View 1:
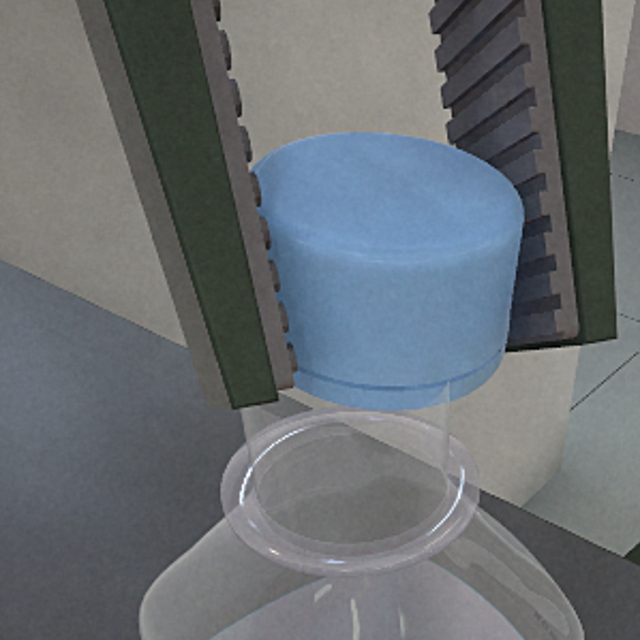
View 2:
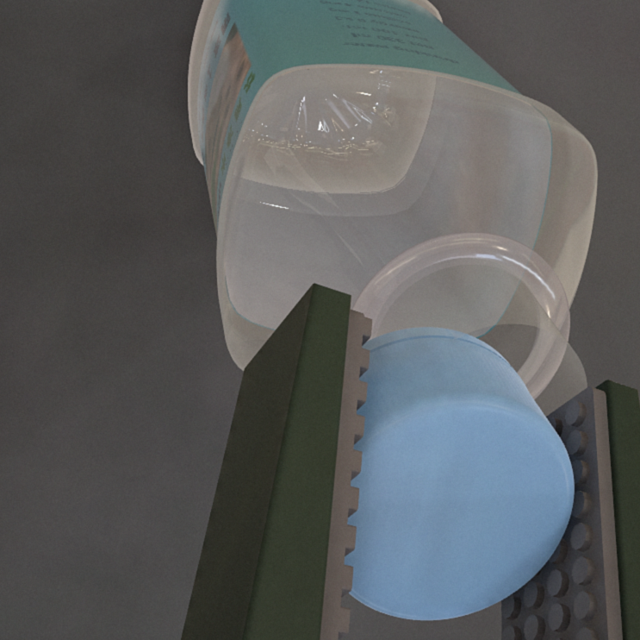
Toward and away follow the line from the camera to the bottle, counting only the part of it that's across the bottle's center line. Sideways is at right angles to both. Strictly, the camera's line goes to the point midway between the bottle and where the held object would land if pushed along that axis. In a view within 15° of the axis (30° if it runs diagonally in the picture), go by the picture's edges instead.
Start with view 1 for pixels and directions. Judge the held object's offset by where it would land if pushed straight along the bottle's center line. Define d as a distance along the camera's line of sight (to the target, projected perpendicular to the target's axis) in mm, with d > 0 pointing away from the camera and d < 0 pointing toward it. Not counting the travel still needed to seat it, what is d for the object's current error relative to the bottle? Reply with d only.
10.2
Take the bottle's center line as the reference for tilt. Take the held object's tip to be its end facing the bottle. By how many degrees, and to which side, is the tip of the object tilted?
3° to the left
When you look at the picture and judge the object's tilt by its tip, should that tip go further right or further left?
The tip should go further right.
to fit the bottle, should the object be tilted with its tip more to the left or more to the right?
right
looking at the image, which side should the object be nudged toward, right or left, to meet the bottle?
left
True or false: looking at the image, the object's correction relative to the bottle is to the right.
False
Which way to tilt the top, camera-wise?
Away from the camera.
